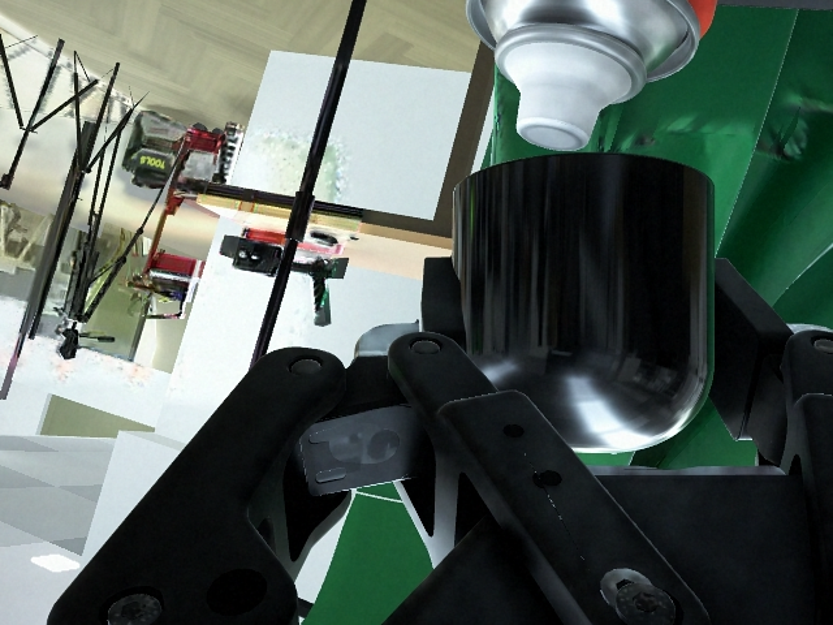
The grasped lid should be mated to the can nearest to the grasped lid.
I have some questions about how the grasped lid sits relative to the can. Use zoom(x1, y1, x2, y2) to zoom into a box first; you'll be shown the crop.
zoom(340, 30, 800, 490)
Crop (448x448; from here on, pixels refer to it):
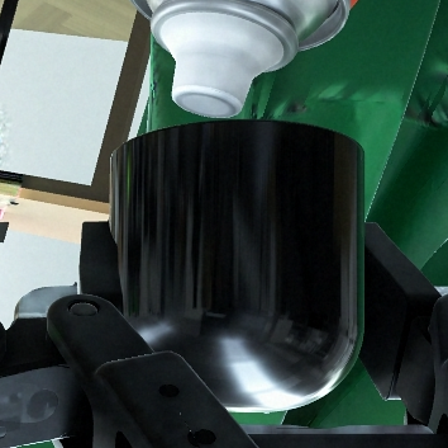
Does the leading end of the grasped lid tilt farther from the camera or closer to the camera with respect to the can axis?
farther
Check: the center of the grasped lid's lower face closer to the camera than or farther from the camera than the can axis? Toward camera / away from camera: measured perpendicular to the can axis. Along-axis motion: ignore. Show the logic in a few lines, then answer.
Leading end at (233, 162), can at (205, 105)
Gap along the axis ≈ 10.3 mm
Pushed straight on, it lands at (244, 117)
Its miss has a component of 3.6 px farther from the camera
Scale that way ≈ 1.61 px/mm
Offset = 3.6 / 1.61 = 2.2 mm
Answer: farther
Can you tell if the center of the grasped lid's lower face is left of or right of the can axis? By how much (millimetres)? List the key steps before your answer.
Leading end at (233, 162), can at (205, 105)
Gap along the axis ≈ 10.3 mm
Pushed straight on, it lands at (244, 117)
Its miss has a component of 40.3 px right
Scale that way ≈ 4.64 px/mm
Offset = 40.3 / 4.64 = 8.7 mm
Answer: right, 8.7 mm
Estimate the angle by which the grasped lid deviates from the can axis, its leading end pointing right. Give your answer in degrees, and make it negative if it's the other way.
-13
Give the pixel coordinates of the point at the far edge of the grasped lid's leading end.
(223, 194)
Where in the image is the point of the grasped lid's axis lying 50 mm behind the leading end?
(231, 395)
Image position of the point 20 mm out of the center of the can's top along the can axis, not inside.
(183, 193)
